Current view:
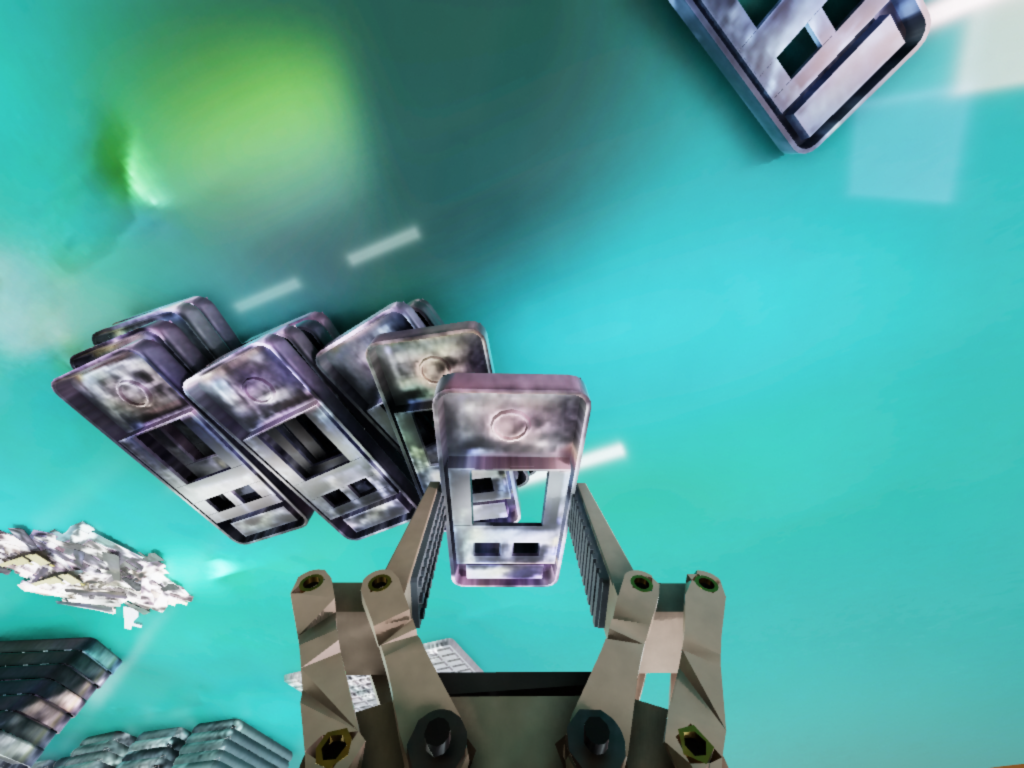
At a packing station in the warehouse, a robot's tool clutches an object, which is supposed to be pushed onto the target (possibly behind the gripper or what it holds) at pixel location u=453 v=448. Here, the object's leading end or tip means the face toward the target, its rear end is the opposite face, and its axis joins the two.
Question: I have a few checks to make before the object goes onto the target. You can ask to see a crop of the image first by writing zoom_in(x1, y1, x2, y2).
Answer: zoom_in(300, 270, 750, 720)
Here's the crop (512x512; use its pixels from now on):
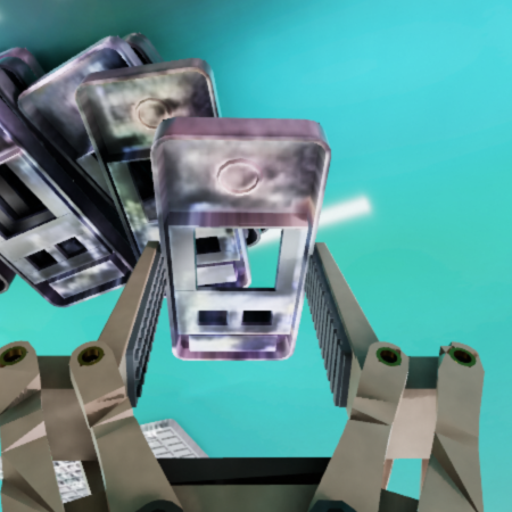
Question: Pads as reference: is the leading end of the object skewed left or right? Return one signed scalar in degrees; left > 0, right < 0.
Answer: 0.1
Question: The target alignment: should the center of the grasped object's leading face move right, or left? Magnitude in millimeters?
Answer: left, 28 mm
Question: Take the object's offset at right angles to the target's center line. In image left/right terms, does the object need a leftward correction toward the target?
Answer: Yes
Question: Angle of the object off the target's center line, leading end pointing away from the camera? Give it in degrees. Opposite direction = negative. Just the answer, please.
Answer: -4.1
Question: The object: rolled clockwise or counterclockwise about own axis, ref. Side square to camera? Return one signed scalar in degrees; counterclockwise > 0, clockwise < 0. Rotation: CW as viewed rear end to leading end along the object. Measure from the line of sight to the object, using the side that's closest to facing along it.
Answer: -1.8
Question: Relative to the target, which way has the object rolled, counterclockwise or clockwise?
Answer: clockwise
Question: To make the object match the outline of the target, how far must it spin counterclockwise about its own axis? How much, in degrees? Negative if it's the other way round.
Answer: 10.3
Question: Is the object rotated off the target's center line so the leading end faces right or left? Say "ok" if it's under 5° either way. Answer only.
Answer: ok
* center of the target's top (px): (175, 203)
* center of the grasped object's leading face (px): (236, 249)
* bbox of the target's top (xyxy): [66, 63, 254, 301]
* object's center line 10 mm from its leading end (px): (236, 269)
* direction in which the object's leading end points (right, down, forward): [-0.02, -0.57, 0.82]
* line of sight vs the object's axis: 50.2°
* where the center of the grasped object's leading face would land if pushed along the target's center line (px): (236, 203)
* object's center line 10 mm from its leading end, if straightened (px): (236, 268)
